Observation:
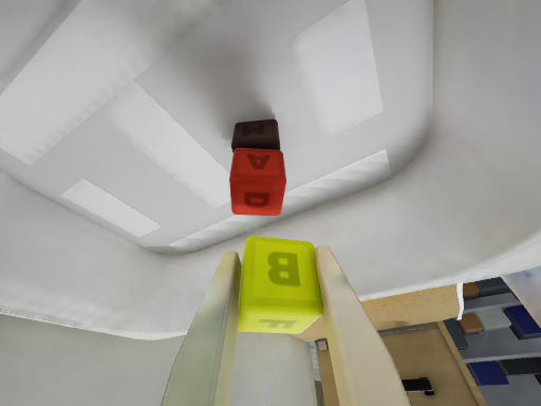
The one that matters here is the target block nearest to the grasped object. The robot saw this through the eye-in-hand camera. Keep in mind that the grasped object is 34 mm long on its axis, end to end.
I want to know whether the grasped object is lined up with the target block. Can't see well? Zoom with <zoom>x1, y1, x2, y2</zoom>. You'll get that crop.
<zoom>170, 160, 370, 360</zoom>
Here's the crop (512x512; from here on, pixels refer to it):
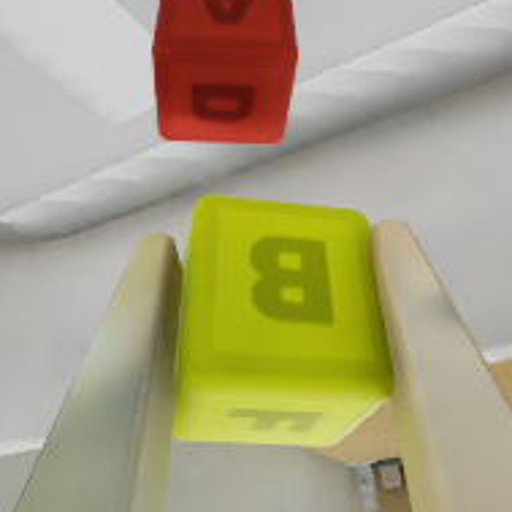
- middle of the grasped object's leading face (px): (267, 241)
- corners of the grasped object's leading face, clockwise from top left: (199, 187), (367, 205), (320, 283), (182, 271)
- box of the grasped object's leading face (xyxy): [182, 187, 367, 283]
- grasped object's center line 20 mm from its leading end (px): (269, 336)
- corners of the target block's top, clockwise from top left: (153, 51), (297, 57), (280, 147), (160, 144)
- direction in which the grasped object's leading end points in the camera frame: [-0.01, -0.72, 0.70]
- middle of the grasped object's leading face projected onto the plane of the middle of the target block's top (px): (261, 120)
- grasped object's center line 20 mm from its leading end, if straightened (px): (271, 337)
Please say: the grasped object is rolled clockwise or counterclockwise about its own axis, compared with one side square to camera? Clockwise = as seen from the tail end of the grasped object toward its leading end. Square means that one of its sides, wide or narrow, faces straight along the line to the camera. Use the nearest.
clockwise
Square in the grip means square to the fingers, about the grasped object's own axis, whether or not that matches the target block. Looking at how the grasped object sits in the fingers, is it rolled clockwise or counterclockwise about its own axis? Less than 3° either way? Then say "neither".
clockwise
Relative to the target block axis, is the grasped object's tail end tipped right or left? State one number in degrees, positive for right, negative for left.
-1.2
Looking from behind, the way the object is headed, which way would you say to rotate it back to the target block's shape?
Counterclockwise.
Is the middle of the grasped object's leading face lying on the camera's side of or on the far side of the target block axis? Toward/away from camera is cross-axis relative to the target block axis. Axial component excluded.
far side
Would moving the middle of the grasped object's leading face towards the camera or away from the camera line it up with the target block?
towards
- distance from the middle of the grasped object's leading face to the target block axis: 11.4 mm
